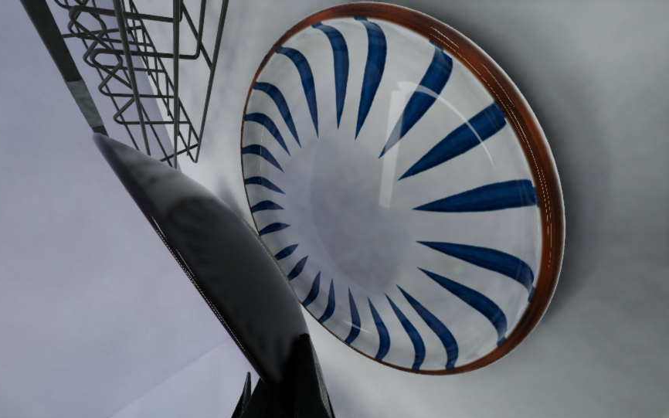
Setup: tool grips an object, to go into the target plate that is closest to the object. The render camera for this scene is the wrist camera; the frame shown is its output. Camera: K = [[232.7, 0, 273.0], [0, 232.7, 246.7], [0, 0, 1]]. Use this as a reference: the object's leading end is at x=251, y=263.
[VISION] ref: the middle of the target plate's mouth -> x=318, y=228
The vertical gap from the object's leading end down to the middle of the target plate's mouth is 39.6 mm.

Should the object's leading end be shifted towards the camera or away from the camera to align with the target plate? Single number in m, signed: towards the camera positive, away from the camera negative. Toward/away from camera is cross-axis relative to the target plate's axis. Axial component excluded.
+0.034
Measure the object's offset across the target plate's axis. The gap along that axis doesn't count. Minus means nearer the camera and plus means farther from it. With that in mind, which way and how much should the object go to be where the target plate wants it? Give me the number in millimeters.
-34 mm
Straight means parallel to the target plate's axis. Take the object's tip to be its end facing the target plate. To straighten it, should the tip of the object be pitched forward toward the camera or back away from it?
The tip should be pitched back away from the camera.
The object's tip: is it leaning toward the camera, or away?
toward
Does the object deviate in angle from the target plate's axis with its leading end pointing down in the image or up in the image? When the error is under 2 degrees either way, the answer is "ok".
Up
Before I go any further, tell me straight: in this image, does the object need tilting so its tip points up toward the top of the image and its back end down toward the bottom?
No
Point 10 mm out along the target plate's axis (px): x=306, y=234
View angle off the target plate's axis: 55 degrees
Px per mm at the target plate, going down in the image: 1.6
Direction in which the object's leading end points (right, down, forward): [0.77, -0.55, 0.33]
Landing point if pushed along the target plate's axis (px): x=295, y=240
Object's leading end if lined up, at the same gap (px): x=267, y=255
